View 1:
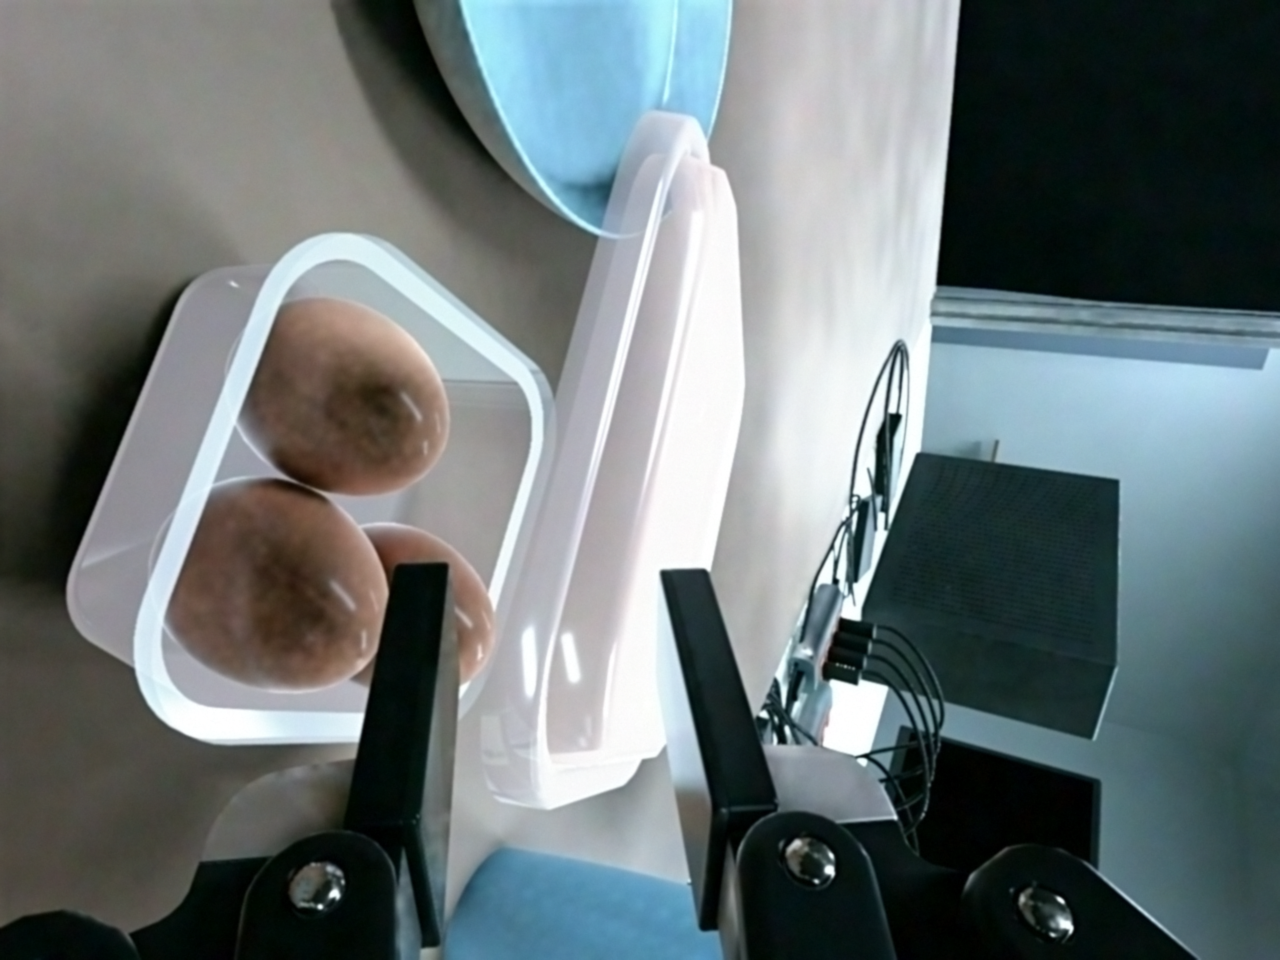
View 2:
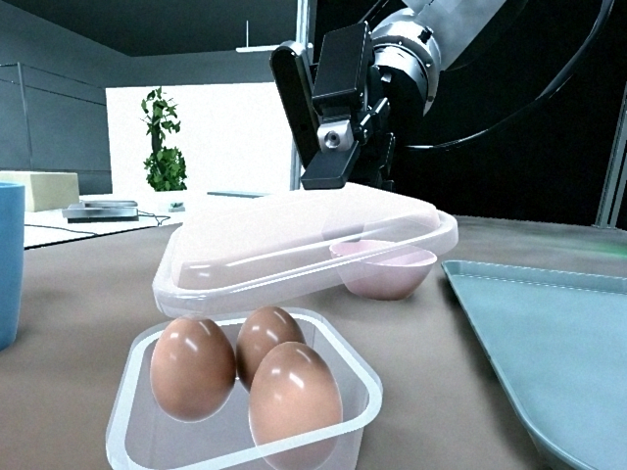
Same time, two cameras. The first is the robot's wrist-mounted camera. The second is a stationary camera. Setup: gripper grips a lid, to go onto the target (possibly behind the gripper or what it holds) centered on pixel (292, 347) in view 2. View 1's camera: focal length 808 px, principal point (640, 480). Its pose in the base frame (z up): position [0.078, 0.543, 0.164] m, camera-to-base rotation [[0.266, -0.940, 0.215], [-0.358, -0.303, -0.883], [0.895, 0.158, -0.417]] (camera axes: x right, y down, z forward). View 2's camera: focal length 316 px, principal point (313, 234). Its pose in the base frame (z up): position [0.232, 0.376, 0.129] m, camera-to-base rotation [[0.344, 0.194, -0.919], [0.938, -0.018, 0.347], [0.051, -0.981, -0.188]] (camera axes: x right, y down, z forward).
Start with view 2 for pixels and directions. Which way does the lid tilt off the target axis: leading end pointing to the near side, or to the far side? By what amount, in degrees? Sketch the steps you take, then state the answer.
If it were straight, the lid would be seen about 79° from end-on
It's seen about 72° from end-on
Its tail end leans 79 - 72 = 7° to the near side, so its leading end points to the far side
So: far side, 7°
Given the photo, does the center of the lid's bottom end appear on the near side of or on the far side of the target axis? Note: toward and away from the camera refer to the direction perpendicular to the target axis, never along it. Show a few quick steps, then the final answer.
View 2: leading end at (296, 236), target at (292, 347)
View 1: leading end at (630, 494), target at (431, 432)
Let g be the gap along the axis, d the offset away from view 2's camera, and s the offset to the right in view 2
s ≈ -0.4 mm
In view 2 it looks 44.4 mm out along the axis: 0.86 g + 0.51 d = 44.4
In view 1 it looks 5.0 mm across the axis (down is positive): 0.85 d - 0.53 s = 5.0
Solving: g = 48.3 mm, d = 5.6 mm
So: far side
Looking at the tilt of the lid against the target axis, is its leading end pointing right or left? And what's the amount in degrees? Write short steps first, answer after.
Leading end at (296, 236)
10 mm back along its center line: (292, 213)
If it were straight, that would be at (297, 213)
The difference has a component of 4.7 px left
At about 2.4 px/mm, that's 4.7 / 2.4 = 2.0 mm
Its tail end leans asin(2.0 / 10) = 12° that way, so its leading end points right
So: right, 12°
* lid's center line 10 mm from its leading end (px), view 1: (685, 504)
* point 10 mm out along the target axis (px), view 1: (470, 439)
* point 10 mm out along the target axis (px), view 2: (293, 326)
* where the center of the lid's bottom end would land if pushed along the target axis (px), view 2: (292, 340)
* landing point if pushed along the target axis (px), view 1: (418, 455)
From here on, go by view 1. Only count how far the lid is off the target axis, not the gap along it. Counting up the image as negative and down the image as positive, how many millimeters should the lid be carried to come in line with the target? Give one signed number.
-5.0 mm
